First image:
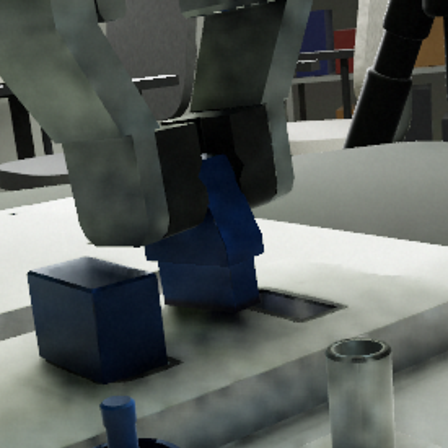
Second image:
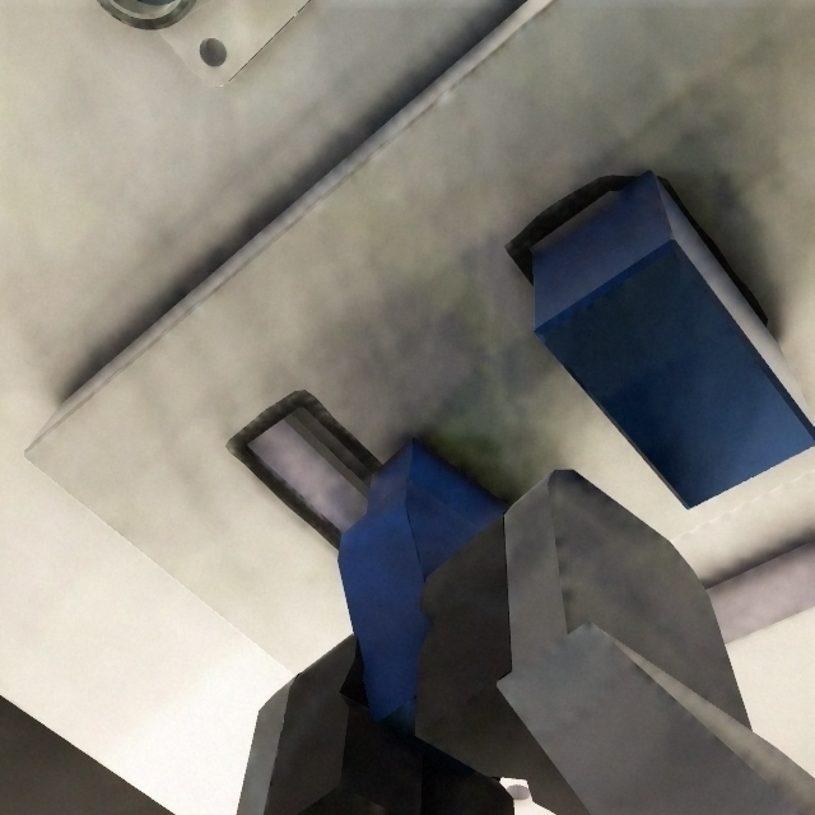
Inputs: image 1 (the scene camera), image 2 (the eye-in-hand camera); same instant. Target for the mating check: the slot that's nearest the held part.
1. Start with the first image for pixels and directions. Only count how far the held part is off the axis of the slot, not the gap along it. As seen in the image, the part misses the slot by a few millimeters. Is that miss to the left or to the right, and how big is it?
To the left, 13 mm
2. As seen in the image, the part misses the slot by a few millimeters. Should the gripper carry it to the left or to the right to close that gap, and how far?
To the right, 13 mm
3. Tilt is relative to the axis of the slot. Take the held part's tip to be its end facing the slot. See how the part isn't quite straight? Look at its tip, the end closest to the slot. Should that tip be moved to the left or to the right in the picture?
Left
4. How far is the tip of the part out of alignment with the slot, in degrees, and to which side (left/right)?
3 degrees, right
